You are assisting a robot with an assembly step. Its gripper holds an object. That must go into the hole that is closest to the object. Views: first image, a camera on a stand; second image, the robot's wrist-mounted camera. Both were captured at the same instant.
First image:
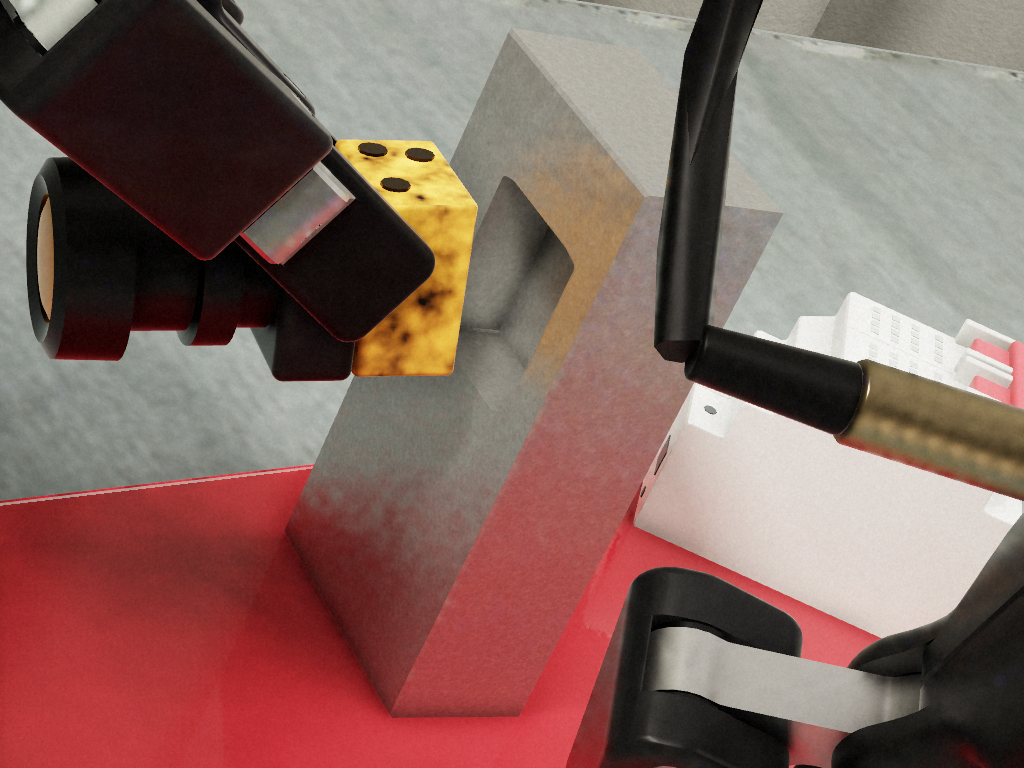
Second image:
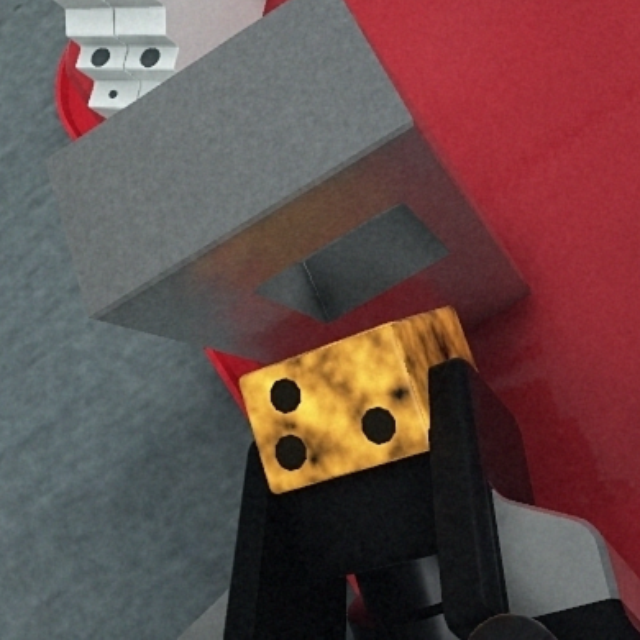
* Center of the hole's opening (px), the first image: (502, 295)
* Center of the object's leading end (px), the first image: (444, 257)
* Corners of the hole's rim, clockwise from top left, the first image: (505, 170), (577, 262), (499, 422), (433, 326)
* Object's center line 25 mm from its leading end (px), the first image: (305, 257)
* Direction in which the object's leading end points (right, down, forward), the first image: [0.94, -0.02, 0.33]
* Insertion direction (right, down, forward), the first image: [0.82, 0.06, 0.57]
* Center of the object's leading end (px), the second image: (352, 338)
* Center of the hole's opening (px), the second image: (359, 269)
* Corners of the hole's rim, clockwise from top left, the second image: (249, 290), (401, 199), (451, 252), (327, 324)
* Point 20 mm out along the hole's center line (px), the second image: (409, 372)
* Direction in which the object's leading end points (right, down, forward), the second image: [-0.32, -0.92, 0.24]
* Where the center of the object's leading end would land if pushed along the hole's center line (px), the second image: (326, 281)
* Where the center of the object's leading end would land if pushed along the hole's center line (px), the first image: (496, 262)
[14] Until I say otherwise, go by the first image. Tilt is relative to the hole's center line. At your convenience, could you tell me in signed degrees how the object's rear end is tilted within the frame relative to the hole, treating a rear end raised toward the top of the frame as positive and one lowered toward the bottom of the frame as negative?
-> -6°
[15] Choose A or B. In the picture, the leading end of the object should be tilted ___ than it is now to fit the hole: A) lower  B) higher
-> A
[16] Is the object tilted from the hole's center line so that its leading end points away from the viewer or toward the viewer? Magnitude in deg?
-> 15 degrees toward
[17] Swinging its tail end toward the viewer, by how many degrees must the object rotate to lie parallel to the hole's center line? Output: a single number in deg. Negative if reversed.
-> 15
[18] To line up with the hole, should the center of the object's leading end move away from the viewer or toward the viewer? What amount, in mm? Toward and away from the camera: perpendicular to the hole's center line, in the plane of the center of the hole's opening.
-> 3.1 mm toward
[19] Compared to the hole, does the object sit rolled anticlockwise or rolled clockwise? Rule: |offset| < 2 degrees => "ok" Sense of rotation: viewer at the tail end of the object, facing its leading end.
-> Anticlockwise
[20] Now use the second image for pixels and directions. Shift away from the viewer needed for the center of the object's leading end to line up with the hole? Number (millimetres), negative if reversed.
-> 1.8
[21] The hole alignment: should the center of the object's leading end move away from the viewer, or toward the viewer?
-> Away
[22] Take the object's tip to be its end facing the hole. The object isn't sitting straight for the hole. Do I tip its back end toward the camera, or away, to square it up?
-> Toward
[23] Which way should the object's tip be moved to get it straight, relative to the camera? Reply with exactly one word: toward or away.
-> away
